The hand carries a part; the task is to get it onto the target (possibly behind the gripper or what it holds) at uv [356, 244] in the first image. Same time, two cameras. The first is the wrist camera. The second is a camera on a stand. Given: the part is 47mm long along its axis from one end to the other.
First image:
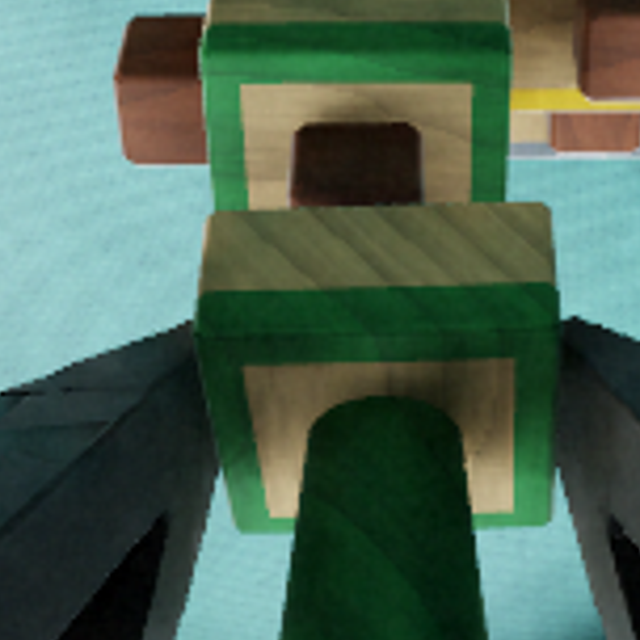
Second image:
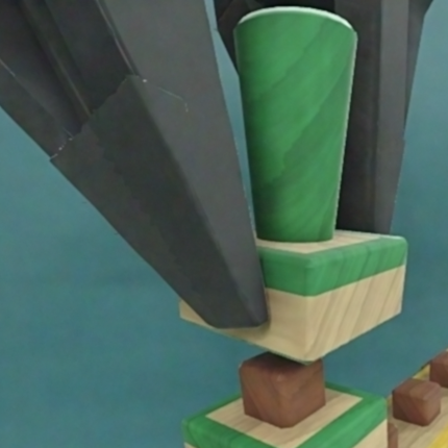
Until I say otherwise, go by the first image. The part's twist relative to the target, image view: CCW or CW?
CCW
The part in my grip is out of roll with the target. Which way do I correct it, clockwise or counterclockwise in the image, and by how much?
Clockwise, by 2°.
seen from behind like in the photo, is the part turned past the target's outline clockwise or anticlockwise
anticlockwise
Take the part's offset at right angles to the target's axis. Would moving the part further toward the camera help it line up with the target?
Yes
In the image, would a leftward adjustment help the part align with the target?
Yes
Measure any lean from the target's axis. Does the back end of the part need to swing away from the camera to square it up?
No
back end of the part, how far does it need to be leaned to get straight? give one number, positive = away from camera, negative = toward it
-7°
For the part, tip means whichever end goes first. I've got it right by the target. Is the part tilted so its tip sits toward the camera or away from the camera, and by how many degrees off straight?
Tip toward the camera, 7°
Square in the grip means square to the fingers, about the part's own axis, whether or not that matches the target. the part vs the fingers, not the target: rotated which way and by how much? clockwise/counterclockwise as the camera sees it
counterclockwise, 2°
